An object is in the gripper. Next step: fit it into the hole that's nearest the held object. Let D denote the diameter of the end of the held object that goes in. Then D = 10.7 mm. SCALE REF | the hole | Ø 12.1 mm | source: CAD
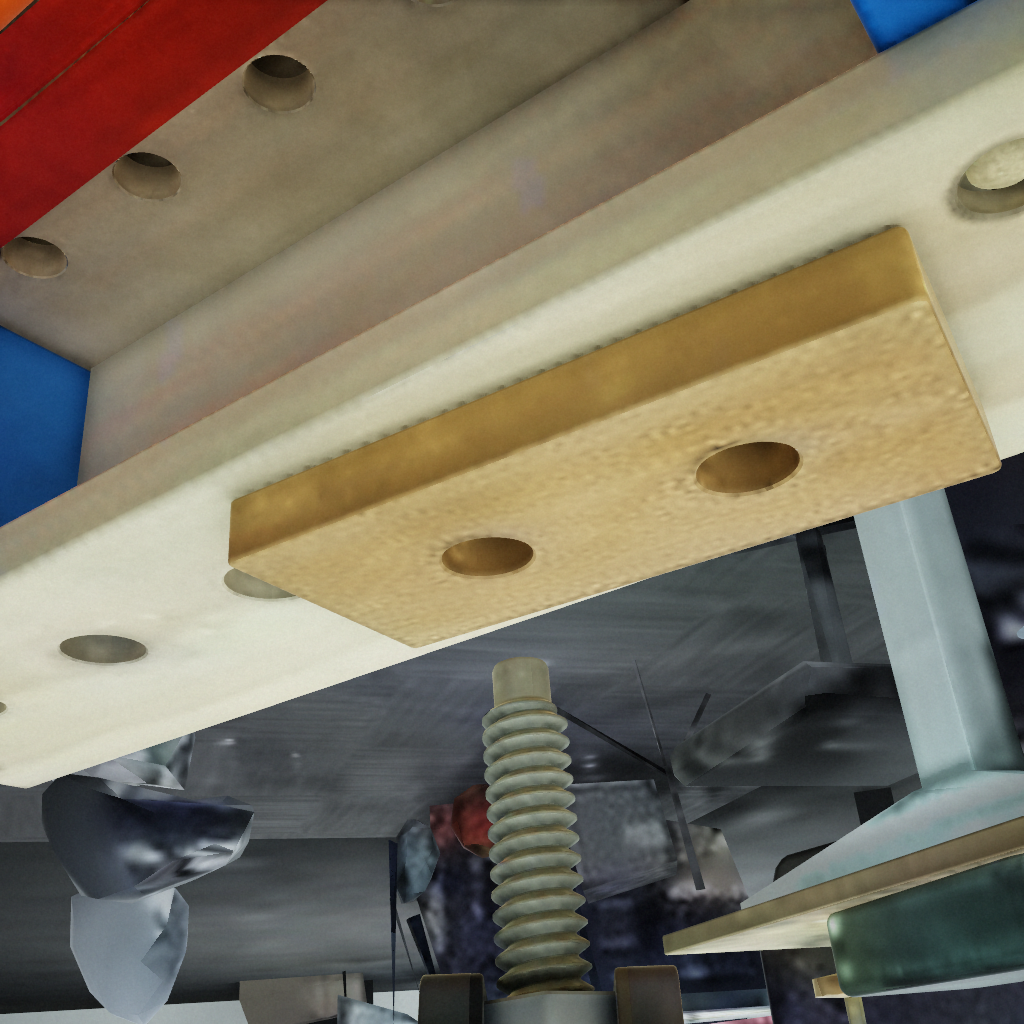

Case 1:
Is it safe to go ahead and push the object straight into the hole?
No. Tilt the object's rear end 4° away from the camera, pivoting on its leading end. Move the object 3.1 mm left and 5.9 mm toward the camera. Then slide it straight in.
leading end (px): (519, 666)
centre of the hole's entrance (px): (487, 559)
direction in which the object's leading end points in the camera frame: [-0.07, -0.85, 0.53]
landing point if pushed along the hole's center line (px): (512, 575)
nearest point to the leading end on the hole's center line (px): (495, 652)
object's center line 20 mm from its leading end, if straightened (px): (533, 820)
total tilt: 4°
